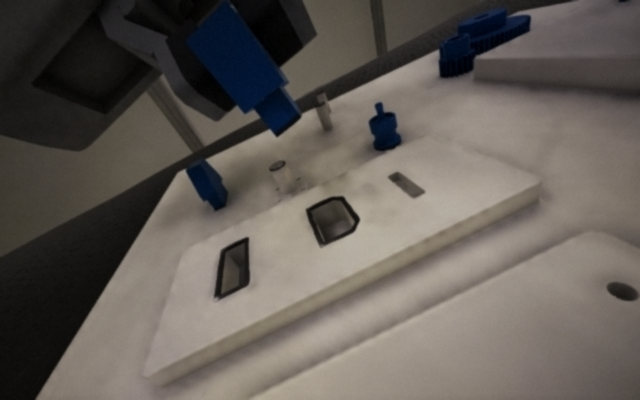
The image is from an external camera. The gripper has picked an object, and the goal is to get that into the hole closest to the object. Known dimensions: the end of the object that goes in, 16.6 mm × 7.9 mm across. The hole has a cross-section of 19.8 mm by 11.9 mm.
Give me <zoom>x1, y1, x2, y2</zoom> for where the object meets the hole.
<zoom>90, 0, 460, 370</zoom>
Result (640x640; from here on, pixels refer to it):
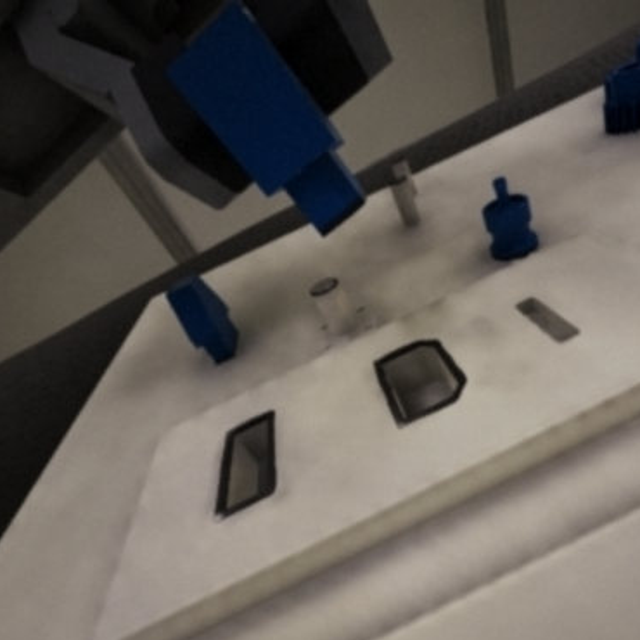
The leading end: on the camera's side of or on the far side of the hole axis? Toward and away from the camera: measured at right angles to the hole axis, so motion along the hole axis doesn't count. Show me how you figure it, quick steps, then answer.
Leading end at [347, 213], hole at [417, 375]
Gap along the axis ≈ 32.8 mm
Pushed straight in, it lands at [414, 362]
Its miss has a component of 13.2 px away from the camera
Scale that way ≈ 2.96 px/mm
Offset = 13.2 / 2.96 = 4.5 mm
Answer: Far side
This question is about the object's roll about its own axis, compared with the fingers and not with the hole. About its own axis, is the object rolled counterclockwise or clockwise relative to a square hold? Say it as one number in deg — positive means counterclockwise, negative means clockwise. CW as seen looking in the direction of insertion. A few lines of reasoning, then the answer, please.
Across its leading end, its midline runs from [328, 228] to [366, 198]
Square in the fingers, that would run from [328, 228] to [366, 198]
So it's rolled about 0°
Answer: 0
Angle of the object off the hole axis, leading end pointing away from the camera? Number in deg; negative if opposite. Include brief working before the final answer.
If it were straight, the object would be seen about 76° from end-on
It's seen about 86° from end-on
Its top leans 86 - 76 = 10° away from the camera, so its leading end points towards the camera
Answer: -10
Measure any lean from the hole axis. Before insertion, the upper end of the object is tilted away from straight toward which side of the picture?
Left
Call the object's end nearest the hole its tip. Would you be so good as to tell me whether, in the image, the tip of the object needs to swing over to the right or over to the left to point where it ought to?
It needs to swing 14° over to the left.
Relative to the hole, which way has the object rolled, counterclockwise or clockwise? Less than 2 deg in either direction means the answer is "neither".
Clockwise
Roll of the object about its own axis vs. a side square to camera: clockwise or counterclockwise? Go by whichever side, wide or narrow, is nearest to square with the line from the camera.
Clockwise
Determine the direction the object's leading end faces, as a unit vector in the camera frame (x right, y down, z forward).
[0.59, 0.72, 0.37]
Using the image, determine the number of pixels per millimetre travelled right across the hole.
5.1
